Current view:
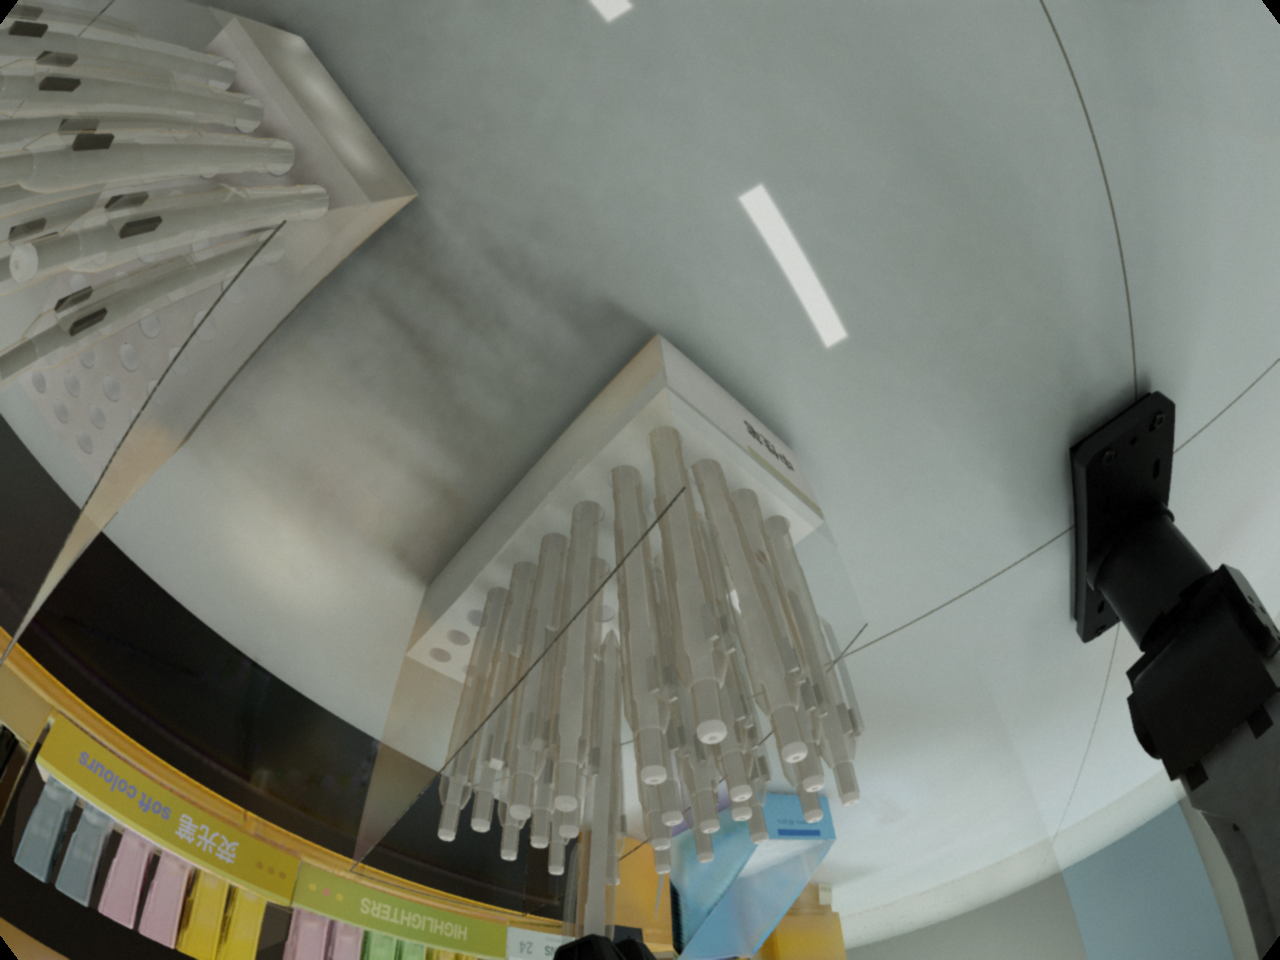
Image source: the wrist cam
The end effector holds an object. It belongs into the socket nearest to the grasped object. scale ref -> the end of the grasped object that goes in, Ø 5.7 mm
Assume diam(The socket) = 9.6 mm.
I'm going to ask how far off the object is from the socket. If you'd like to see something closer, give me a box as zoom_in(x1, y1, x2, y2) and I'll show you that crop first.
zoom_in(540, 560, 710, 730)
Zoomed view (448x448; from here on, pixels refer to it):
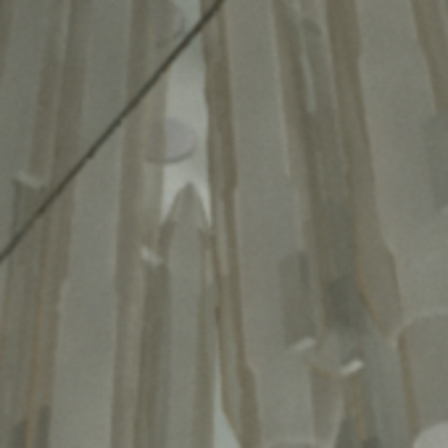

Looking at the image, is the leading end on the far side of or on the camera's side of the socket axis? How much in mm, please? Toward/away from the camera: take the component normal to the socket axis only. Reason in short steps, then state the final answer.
Leading end at [189, 182], socket at [161, 141]
Gap along the axis ≈ 11.0 mm
Pushed straight in, it lands at [190, 122]
Its miss has a component of 20.0 px towards the camera
Scale that way ≈ 4.51 px/mm
Offset = 20.0 / 4.51 = 4.4 mm
Final answer: camera's side, 4.4 mm

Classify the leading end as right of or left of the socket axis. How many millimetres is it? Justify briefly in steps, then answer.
Leading end at [189, 182], socket at [161, 141]
Gap along the axis ≈ 11.0 mm
Pushed straight in, it lands at [190, 122]
Its miss has a component of 28.1 px right
Scale that way ≈ 6.99 px/mm
Offset = 28.1 / 6.99 = 4.0 mm
Final answer: right, 4.0 mm

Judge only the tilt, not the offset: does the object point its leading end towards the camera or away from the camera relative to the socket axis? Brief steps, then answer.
If it were straight, the object would be seen about 51° from end-on
It's seen about 44° from end-on
Its rear end leans 51 - 44 = 7° towards the camera, so its leading end points away from the camera
Final answer: away

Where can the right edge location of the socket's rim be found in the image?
[195, 142]

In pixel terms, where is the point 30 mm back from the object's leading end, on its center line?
[178, 350]

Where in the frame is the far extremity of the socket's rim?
[161, 162]

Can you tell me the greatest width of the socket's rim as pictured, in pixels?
66 px

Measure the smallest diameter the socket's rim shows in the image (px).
42 px

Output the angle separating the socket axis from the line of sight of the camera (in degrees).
50 degrees

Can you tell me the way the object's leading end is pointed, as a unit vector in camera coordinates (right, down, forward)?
[0.01, -0.47, 0.88]

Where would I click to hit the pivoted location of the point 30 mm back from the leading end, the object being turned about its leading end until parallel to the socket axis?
[187, 369]
